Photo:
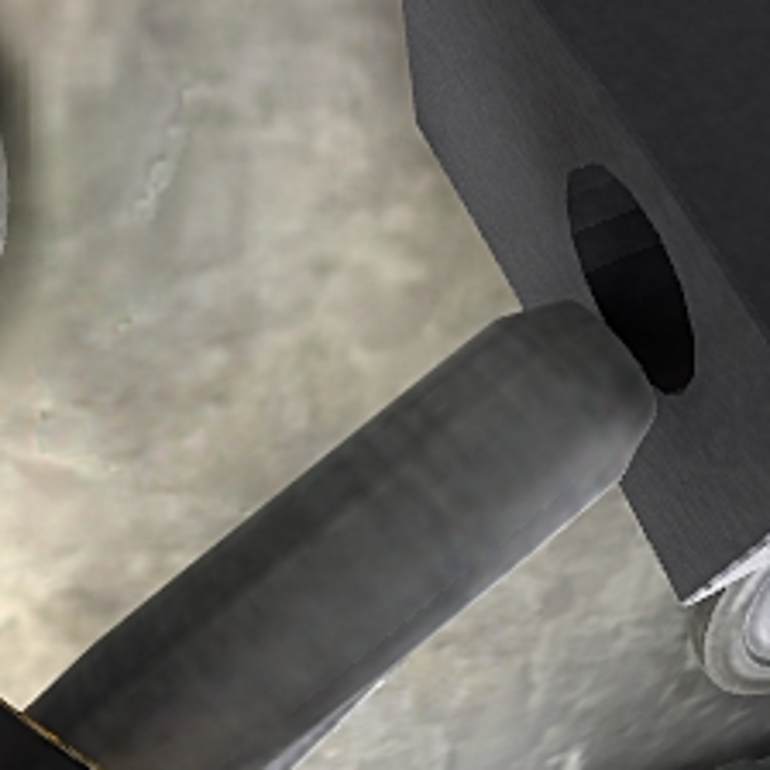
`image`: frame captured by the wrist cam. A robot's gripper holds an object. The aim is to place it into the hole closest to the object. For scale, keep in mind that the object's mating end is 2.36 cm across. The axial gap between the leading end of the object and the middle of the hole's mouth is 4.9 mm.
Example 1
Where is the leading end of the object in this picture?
(605, 358)

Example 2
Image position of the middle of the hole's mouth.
(626, 279)

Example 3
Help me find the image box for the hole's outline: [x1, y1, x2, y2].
[566, 161, 694, 394]

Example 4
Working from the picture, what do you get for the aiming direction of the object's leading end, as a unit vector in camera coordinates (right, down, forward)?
[0.77, -0.63, 0.08]

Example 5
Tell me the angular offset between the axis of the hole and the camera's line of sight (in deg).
70°

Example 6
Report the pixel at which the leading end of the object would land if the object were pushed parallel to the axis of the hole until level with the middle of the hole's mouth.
(640, 342)

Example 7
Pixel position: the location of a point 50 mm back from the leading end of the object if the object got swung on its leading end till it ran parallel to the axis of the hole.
(214, 532)

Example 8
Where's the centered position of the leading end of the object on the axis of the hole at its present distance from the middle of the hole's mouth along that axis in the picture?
(589, 295)

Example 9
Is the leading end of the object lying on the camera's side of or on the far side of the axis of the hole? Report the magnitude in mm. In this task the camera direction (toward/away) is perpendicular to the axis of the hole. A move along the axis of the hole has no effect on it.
Far side, 4 mm

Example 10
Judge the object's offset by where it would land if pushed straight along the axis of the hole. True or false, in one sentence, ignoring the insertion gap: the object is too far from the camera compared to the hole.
True, it is too far from the camera.
